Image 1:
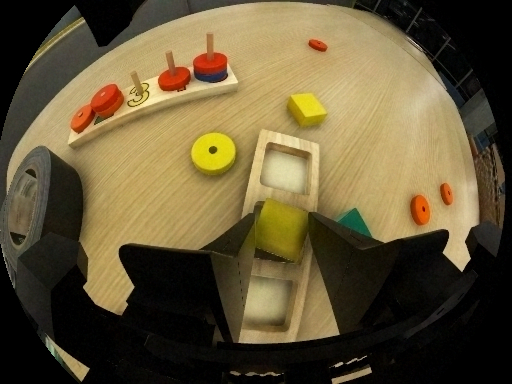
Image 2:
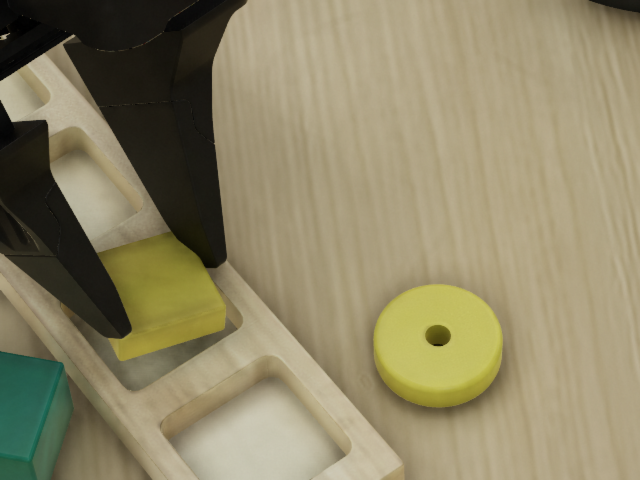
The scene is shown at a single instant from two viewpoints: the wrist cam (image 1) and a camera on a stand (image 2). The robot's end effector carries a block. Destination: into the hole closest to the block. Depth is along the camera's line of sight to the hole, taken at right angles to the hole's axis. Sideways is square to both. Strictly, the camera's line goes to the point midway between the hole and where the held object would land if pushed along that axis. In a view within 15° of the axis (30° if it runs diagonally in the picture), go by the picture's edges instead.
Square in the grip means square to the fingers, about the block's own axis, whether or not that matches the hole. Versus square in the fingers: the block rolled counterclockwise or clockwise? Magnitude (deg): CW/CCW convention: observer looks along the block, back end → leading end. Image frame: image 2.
Clockwise, 22°
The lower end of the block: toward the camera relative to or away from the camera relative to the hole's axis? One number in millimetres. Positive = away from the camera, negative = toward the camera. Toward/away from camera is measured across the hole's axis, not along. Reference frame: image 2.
-0.6
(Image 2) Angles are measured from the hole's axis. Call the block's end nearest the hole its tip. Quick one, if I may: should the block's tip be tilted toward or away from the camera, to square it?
Away
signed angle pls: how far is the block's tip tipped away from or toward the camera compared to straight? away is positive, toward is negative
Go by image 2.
-5°
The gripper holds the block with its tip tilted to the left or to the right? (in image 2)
The tip is tilted to the left.
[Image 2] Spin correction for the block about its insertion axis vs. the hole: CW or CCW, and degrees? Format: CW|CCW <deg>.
CCW 12
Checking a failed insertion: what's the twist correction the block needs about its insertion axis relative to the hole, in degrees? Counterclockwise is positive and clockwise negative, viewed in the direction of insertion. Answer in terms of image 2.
12°
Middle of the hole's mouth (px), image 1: (278, 232)
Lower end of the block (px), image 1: (280, 231)
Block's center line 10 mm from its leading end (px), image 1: (281, 229)
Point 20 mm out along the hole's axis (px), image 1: (287, 228)
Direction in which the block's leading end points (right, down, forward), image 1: [0.03, 0.33, 0.94]
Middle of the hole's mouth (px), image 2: (151, 311)
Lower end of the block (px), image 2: (151, 305)
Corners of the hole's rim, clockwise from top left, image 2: (54, 300), (170, 230), (249, 322), (131, 396)
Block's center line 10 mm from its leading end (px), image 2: (152, 283)
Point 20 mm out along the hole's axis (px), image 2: (144, 271)
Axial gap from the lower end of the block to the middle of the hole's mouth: 3.6 mm
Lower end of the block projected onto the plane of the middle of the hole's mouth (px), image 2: (153, 312)
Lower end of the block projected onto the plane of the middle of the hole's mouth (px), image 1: (278, 231)
